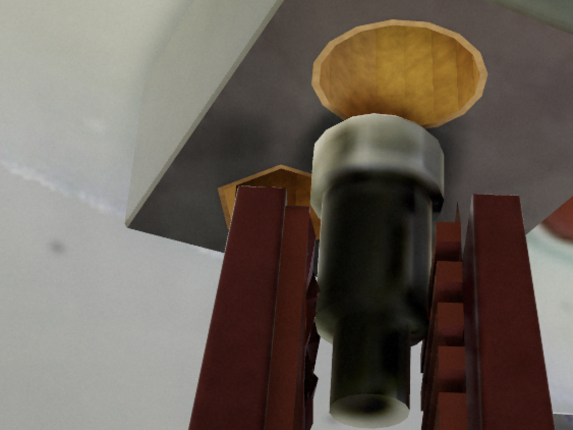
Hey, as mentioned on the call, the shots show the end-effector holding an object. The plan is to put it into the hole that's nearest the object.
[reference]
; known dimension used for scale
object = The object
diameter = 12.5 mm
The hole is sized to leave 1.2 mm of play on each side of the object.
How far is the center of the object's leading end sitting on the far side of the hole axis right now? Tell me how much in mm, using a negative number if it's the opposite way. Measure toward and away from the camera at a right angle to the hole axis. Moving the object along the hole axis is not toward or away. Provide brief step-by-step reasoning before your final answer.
Leading end at (378, 148), hole at (399, 79)
Gap along the axis ≈ 2.9 mm
Pushed straight in, it lands at (378, 124)
Its miss has a component of 44.9 px away from the camera
Scale that way ≈ 6.46 px/mm
Offset = 44.9 / 6.46 = 7.0 mm
Final answer: 7.0
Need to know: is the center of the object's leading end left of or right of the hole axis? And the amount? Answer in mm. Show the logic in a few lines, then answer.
Leading end at (378, 148), hole at (399, 79)
Gap along the axis ≈ 2.9 mm
Pushed straight in, it lands at (378, 124)
Its miss has a component of 21.3 px left
Scale that way ≈ 10.38 px/mm
Offset = 21.3 / 10.38 = 2.1 mm
Final answer: 2.1 mm left
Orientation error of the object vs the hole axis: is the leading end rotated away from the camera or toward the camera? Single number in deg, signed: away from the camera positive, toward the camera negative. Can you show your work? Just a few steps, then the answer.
Leading end at (378, 148)
20 mm back along its center line: (372, 329)
If it were straight, that would be at (379, 331)
The difference has a component of 2.5 px toward the camera
At about 5.3 px/mm, that's 2.5 / 5.3 = 0.5 mm
Its rear end leans asin(0.5 / 20) = 1° that way, so its leading end points away from the camera
Final answer: 1
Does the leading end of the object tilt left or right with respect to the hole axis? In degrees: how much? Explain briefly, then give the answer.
Leading end at (378, 148)
20 mm back along its center line: (372, 329)
If it were straight, that would be at (379, 331)
The difference has a component of 7.2 px left
At about 11.39 px/mm, that's 7.2 / 11.39 = 0.6 mm
Its rear end leans asin(0.6 / 20) = 2° that way, so its leading end points right
Final answer: 2° right
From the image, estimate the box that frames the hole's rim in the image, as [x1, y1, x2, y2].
[319, 25, 480, 128]
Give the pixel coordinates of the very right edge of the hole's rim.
(480, 78)
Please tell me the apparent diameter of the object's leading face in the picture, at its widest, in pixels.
129
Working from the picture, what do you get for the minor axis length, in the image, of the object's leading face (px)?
78
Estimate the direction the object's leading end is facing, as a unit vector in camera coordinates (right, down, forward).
[0.01, -0.81, 0.58]
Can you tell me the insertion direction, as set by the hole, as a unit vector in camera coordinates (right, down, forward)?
[-0.03, -0.83, 0.56]
